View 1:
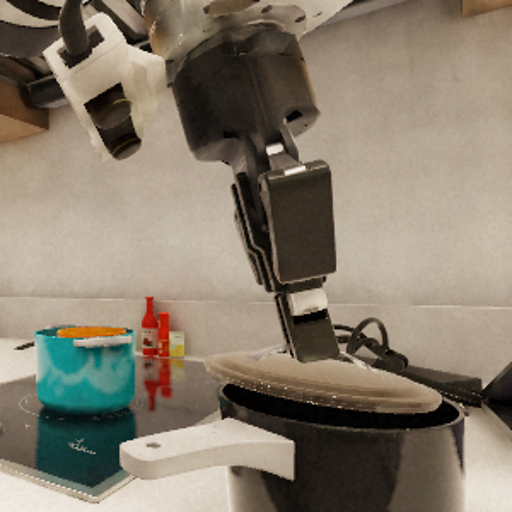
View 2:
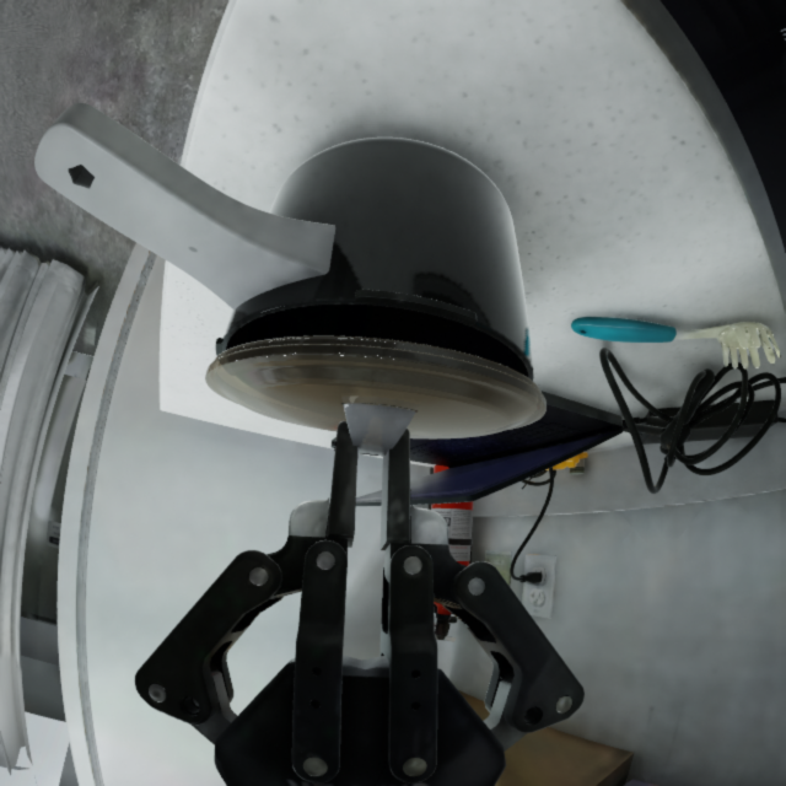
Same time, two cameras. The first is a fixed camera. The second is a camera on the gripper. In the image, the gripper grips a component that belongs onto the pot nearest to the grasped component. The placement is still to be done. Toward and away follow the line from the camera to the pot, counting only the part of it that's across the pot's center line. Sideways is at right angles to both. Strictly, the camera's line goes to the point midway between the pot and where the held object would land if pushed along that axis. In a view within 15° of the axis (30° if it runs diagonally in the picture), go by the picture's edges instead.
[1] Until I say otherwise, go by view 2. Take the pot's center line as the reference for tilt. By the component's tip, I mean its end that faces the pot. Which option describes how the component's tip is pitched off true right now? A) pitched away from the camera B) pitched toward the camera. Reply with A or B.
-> B
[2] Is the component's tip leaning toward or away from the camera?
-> It's leaning toward the camera.
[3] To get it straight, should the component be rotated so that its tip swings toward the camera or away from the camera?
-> Away from the camera
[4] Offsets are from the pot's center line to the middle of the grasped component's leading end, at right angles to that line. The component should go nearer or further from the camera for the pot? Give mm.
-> Further, 9 mm.
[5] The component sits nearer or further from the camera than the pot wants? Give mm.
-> Nearer, 9 mm.
